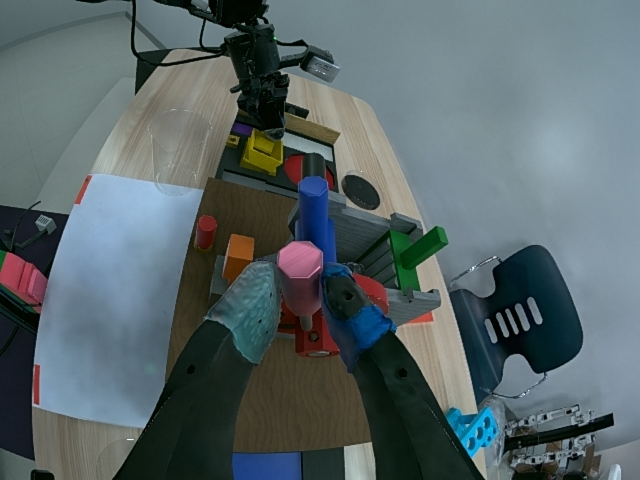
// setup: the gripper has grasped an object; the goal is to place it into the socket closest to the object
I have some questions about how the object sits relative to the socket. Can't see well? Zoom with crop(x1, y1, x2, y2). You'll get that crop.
crop(250, 290, 350, 390)
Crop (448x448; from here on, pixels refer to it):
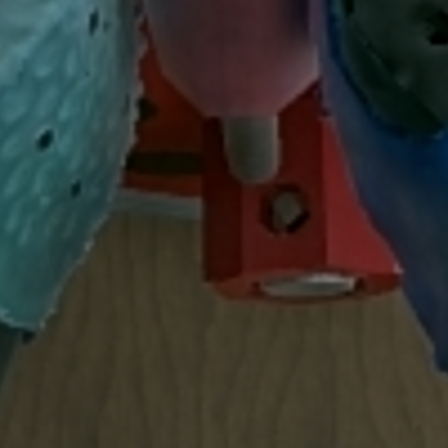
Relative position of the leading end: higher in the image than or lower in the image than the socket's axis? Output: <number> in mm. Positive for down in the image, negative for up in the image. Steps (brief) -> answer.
Leading end at x=254, y=166, socket at x=283, y=208
Gap along the axis ≈ 12.2 mm
Pushed straight in, it lands at x=282, y=195
Its miss has a component of 13.5 px up in the image
Scale that way ≈ 8.83 px/mm
Offset = 13.5 / 8.83 = 1.5 mm
=> -1.5
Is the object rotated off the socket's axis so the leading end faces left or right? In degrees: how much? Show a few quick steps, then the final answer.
Leading end at x=254, y=166
30 mm back along its center line: x=241, y=48
If it were straight, that would be at x=160, y=65
The difference has a component of 78.2 px right
At about 12.35 px/mm, that's 78.2 / 12.35 = 6.3 mm
Its rear end leans asin(6.3 / 30) = 12° that way, so its leading end points left
=> left, 12 degrees
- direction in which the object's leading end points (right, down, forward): [-0.01, 0.59, 0.81]
